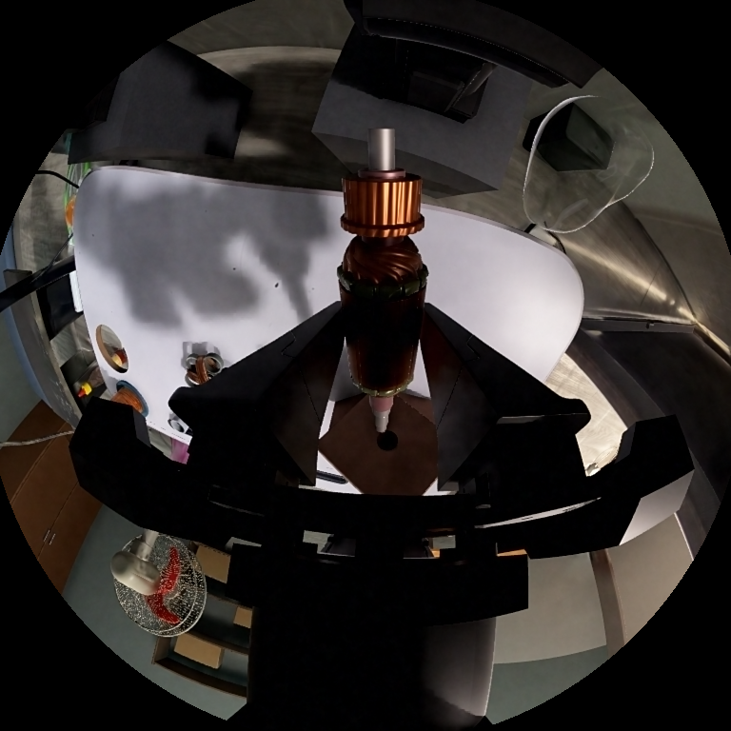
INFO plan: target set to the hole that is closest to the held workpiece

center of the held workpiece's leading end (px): (380, 427)
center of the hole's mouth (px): (387, 440)
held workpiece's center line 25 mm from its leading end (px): (381, 409)
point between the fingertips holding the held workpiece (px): (387, 307)
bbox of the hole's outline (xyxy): [376, 430, 397, 450]
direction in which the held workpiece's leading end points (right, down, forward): [0.04, 0.65, 0.76]
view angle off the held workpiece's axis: 27°
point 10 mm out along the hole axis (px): (387, 435)
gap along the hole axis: 3.2 mm
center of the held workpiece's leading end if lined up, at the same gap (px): (387, 439)
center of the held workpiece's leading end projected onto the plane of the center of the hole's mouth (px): (380, 429)

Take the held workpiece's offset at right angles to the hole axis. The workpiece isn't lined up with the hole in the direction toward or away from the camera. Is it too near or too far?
Too far

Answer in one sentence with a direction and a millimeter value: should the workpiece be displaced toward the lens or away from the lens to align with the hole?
It should be displaced 8.4 mm toward the lens.

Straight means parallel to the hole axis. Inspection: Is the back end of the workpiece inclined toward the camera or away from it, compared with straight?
The back end is inclined 6° away from the camera.

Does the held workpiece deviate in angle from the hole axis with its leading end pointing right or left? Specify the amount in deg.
1° left
